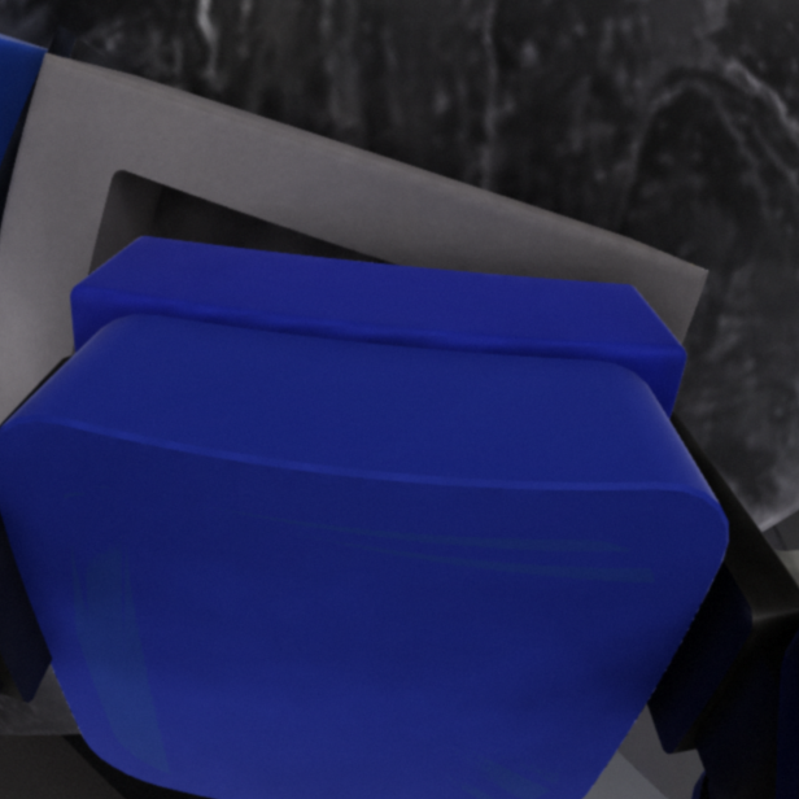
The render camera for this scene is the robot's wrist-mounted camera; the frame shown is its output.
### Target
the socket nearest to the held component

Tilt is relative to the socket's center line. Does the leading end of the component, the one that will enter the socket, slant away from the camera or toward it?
toward
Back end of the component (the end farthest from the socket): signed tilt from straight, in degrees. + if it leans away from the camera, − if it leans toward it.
9°
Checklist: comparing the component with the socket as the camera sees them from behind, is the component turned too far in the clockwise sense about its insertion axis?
No
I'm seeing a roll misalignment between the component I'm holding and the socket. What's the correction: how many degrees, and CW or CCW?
13° CW
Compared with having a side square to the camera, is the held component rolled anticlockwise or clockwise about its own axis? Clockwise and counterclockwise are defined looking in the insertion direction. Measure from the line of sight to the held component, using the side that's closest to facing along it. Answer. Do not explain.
Anticlockwise
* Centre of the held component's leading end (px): (365, 475)
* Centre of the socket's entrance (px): (262, 443)
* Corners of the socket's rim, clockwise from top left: (115, 166), (546, 311), (402, 648), (46, 523)
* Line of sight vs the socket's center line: 29 degrees
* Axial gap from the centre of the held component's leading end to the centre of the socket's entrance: 6.6 mm
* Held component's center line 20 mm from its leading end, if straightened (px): (355, 557)
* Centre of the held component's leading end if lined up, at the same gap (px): (252, 463)
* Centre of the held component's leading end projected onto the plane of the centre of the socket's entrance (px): (368, 454)
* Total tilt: 9 degrees
